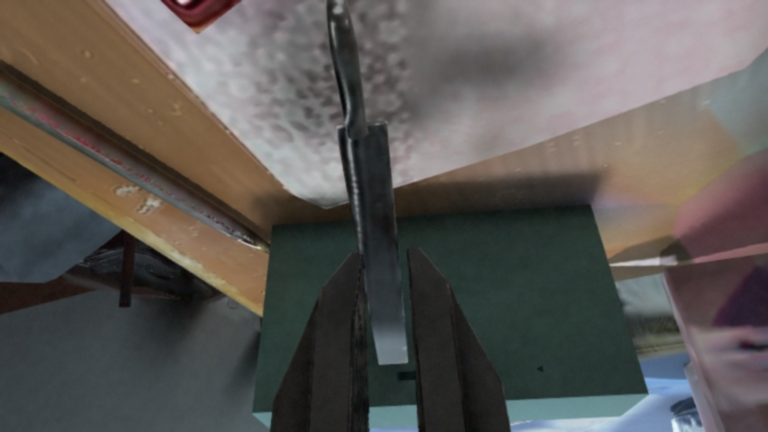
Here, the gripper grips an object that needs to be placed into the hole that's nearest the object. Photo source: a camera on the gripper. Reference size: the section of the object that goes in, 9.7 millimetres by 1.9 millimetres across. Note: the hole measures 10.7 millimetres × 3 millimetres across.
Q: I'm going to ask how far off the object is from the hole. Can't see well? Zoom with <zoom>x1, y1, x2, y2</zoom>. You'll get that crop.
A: <zoom>350, 290, 470, 410</zoom>
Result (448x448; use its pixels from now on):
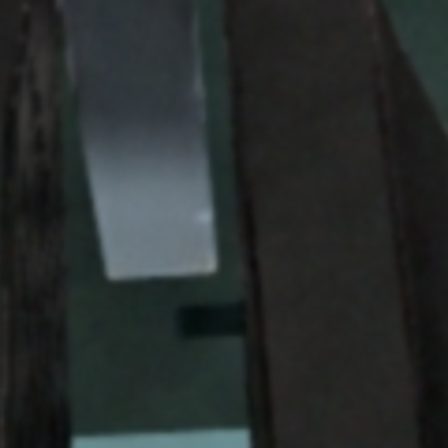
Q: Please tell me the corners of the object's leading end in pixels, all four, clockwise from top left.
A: [106, 261], [217, 254], [218, 275], [107, 281]
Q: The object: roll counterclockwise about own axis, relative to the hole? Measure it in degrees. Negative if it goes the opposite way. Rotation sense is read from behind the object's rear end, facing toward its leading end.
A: 0
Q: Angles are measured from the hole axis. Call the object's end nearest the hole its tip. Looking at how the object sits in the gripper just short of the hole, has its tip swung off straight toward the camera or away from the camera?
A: Its tip has swung 8° toward the camera.
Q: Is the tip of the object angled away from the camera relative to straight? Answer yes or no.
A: no
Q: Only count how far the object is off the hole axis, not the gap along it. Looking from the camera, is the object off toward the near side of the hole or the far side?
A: Far side
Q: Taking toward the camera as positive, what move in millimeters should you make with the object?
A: 2 mm
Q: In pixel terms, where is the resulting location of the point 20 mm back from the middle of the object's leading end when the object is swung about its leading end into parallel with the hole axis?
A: [147, 186]
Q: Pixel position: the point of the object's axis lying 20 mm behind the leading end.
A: [145, 151]
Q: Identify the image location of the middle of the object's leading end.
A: [162, 268]
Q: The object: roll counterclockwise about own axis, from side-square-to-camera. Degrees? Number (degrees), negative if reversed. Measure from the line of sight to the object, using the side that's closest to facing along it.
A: -6
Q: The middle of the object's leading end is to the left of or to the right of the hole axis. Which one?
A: Left
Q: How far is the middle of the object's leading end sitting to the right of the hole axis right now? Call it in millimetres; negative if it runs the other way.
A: -6
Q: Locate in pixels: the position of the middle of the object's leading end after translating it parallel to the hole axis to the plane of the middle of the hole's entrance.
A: [169, 305]
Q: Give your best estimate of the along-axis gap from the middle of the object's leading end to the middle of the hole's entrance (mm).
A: 11 mm
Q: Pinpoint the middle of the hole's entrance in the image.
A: [233, 319]
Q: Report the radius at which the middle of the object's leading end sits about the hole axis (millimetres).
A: 6 mm
